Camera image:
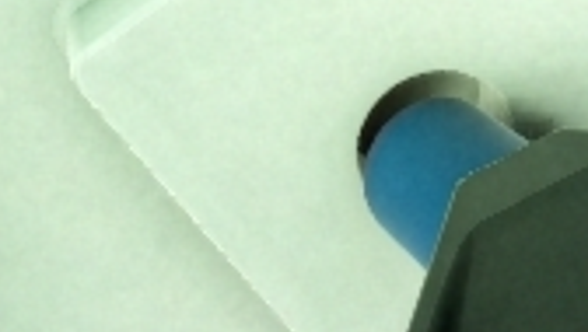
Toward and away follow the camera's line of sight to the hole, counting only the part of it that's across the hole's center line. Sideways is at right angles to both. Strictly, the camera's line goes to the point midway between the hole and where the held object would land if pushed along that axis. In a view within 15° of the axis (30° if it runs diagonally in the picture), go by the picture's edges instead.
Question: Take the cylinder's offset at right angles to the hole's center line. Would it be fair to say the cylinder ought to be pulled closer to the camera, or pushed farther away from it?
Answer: pulled
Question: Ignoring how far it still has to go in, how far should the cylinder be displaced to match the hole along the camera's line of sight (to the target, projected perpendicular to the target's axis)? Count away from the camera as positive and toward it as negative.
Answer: -1 mm
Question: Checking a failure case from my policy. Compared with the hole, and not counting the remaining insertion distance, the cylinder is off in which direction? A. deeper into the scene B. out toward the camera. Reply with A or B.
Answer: A
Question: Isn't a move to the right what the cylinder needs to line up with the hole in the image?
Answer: Yes
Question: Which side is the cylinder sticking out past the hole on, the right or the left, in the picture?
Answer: left
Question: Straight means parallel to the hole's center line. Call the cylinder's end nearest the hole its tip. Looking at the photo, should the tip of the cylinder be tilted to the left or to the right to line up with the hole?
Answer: To the right.
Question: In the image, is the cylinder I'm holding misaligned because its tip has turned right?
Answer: No
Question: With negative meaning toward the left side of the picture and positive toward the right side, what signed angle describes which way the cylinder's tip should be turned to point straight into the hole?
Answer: +9°
